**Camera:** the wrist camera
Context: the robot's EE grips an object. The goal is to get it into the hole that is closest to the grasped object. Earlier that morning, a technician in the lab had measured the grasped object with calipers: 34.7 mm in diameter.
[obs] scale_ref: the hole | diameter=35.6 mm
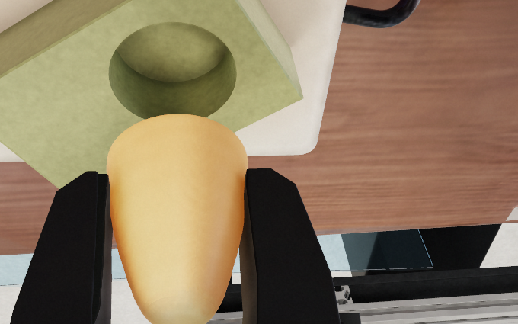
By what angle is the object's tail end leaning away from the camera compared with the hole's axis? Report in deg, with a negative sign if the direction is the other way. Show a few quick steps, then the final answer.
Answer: If it were straight, the object would be seen about 45° from end-on
It's seen about 49° from end-on
Its tail end leans 49 - 45 = 4° further from the camera, so its leading end points nearer to the camera
So: +4
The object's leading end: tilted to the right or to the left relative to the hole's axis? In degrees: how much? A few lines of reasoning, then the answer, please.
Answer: Leading end at (178, 161)
30 mm back along its center line: (180, 266)
If it were straight, that would be at (181, 261)
The difference has a component of 1.3 px to the left
At about 4.68 px/mm, that's 1.3 / 4.68 = 0.3 mm
Its tail end leans asin(0.3 / 30) = 1° that way, so its leading end points to the right
So: Right, 1°
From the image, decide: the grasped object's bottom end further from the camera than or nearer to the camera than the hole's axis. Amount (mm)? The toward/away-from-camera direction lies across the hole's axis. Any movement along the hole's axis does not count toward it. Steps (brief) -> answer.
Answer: Leading end at (178, 161), hole at (173, 76)
Gap along the axis ≈ 29.1 mm
Pushed straight in, it lands at (176, 89)
Its miss has a component of 12.2 px further from the camera
Scale that way ≈ 2.82 px/mm
Offset = 12.2 / 2.82 = 4.3 mm
So: Further, 4.3 mm
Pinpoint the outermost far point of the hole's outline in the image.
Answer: (175, 124)
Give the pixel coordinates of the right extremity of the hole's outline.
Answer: (237, 75)
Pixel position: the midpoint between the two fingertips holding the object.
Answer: (177, 188)
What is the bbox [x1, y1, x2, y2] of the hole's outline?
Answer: [108, 21, 236, 124]
